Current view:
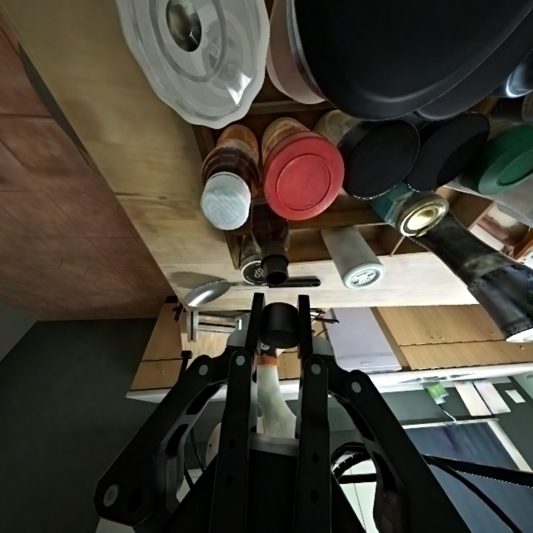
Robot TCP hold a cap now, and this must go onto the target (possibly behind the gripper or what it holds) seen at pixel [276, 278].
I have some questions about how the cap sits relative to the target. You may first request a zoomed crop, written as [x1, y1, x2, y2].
[230, 250, 340, 360]
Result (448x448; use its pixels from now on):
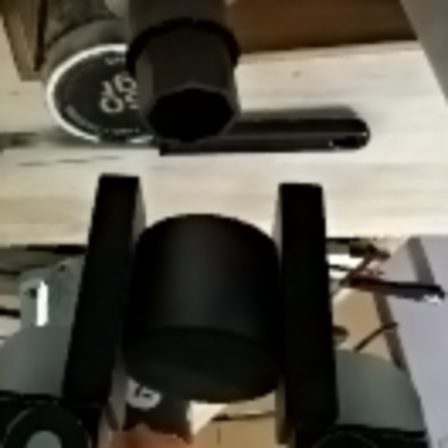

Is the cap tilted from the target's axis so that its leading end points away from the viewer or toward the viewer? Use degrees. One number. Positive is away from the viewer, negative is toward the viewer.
+5

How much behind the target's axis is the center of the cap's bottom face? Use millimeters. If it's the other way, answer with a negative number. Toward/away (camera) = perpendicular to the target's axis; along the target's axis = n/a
-0.4

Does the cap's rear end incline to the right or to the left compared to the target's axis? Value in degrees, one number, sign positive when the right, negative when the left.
-9

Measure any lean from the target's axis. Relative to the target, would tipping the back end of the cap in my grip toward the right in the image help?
Yes

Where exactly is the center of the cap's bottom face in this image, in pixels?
x=207, y=256

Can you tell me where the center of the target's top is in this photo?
x=190, y=116

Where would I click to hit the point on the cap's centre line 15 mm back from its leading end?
x=202, y=338

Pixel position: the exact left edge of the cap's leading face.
x=134, y=254

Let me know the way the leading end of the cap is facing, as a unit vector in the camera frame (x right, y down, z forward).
[0.11, -0.68, 0.72]

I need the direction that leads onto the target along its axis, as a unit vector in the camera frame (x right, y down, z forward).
[-0.06, -0.74, 0.68]

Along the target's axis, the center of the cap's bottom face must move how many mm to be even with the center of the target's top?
32.2 mm

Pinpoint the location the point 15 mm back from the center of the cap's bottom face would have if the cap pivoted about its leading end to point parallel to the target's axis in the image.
x=217, y=341

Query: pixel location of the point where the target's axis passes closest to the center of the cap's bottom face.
x=208, y=257

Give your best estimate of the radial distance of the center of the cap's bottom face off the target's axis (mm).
0.4

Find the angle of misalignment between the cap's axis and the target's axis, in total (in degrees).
11
